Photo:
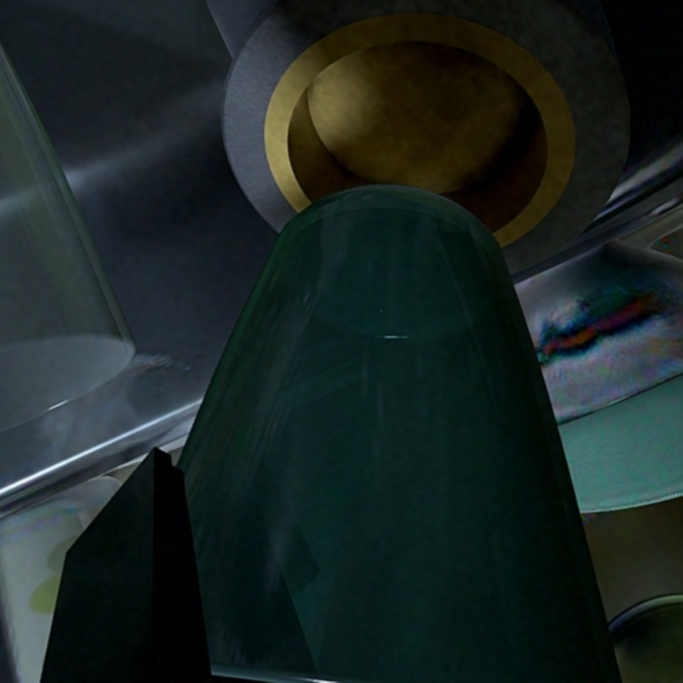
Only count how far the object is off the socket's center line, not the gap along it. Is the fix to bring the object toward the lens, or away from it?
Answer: Toward the lens, 17 mm.

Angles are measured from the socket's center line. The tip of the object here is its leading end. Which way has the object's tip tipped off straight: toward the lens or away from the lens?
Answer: Toward the lens, by 3.9°.

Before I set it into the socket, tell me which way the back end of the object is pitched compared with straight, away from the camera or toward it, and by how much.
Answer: Away from the camera by 3.9°

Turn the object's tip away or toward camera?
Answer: away

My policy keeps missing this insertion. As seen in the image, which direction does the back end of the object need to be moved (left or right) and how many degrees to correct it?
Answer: Left, 4.2 degrees

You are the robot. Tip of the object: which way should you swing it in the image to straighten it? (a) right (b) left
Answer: a

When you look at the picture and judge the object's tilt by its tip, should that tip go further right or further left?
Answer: The tip should go further right.

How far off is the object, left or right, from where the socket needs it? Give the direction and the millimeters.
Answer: 3 mm left

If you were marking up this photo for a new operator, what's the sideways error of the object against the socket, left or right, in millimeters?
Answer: Left, 3 mm
